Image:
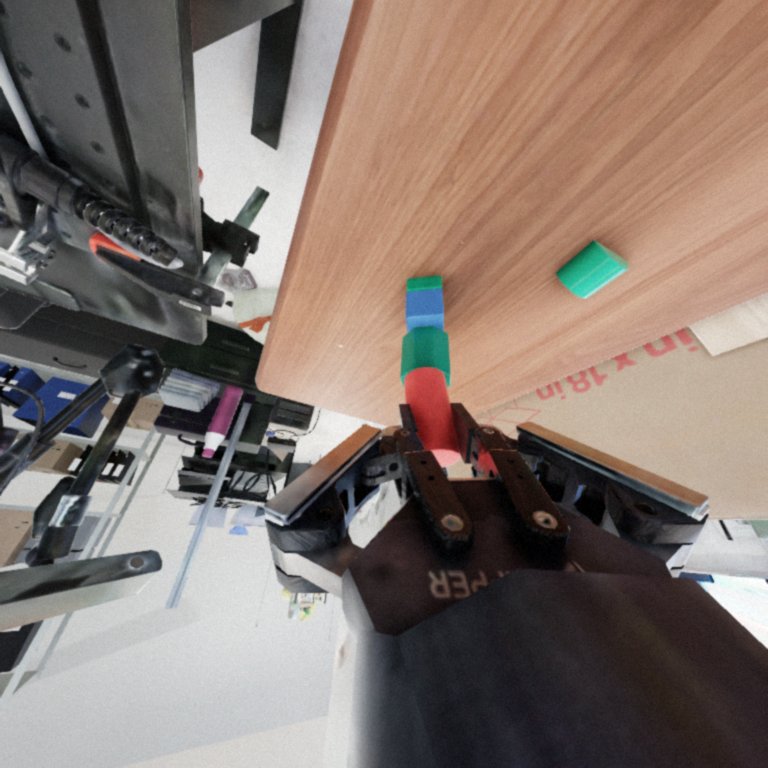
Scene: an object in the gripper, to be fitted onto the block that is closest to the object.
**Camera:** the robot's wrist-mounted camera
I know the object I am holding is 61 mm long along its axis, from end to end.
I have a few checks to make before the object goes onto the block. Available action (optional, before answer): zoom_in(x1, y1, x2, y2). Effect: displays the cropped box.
zoom_in(330, 330, 480, 480)
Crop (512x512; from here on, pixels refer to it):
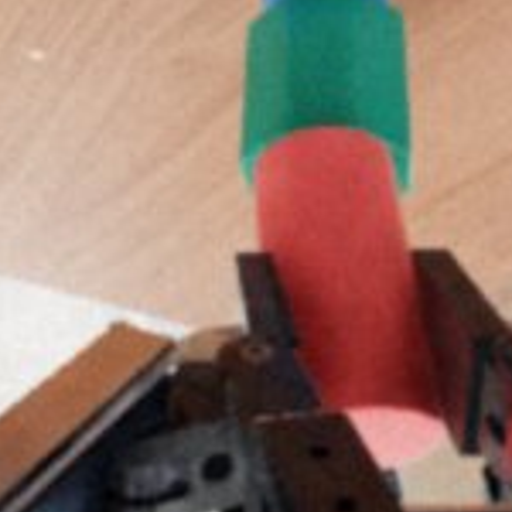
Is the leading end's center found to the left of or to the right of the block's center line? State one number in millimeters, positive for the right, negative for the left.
-1
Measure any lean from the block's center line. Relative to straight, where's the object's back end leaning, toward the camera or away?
It's leaning toward the camera.
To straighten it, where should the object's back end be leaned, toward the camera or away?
It should be leaned away from the camera.
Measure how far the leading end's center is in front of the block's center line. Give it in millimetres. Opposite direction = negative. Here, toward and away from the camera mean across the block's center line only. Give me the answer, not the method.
8
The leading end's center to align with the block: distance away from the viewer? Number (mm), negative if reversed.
8
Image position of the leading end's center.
(321, 170)
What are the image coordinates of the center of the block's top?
(326, 177)
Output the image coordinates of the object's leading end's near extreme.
(320, 125)
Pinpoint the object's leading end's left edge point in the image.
(252, 176)
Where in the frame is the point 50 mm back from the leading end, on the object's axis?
(351, 385)
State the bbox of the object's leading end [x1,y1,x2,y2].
[252, 124, 391, 210]
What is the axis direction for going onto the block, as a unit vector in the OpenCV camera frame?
[0.07, -0.86, 0.51]
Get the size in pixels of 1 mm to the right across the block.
4.5
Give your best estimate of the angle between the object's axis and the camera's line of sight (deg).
52 degrees
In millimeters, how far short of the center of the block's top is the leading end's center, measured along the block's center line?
3 mm
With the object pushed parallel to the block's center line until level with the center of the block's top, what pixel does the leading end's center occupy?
(321, 157)
